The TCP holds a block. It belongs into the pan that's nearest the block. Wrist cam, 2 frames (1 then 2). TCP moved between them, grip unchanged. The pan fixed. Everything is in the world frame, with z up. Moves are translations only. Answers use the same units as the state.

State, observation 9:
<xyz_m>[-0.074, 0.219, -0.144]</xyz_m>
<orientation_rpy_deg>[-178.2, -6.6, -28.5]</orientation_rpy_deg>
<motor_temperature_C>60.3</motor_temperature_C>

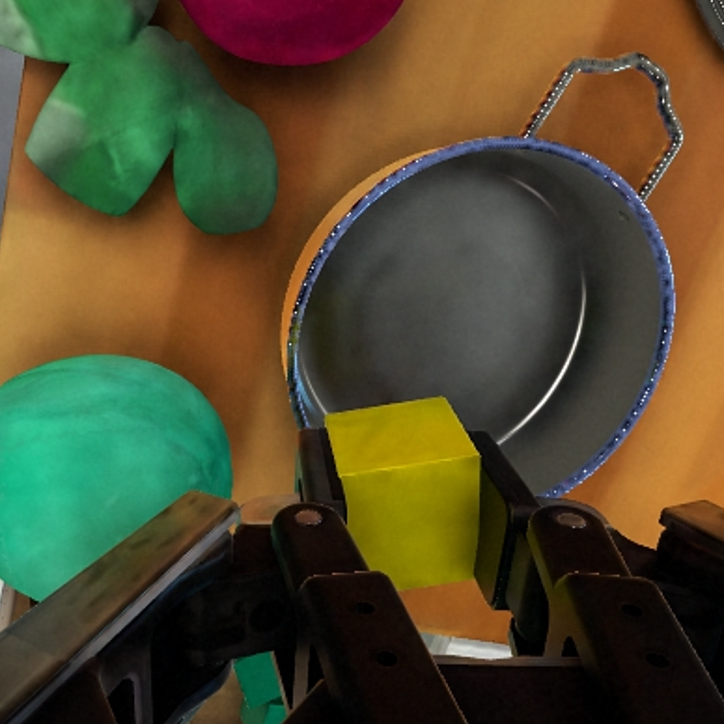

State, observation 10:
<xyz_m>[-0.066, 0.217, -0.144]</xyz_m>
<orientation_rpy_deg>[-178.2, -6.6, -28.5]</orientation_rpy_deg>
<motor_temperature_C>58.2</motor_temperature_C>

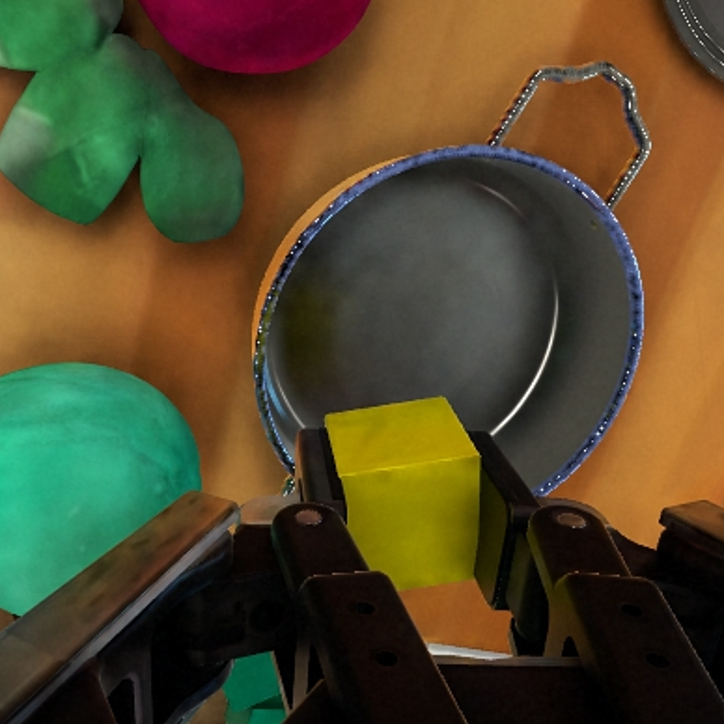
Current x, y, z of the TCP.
[-0.066, 0.217, -0.144]
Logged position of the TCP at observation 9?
[-0.074, 0.219, -0.144]
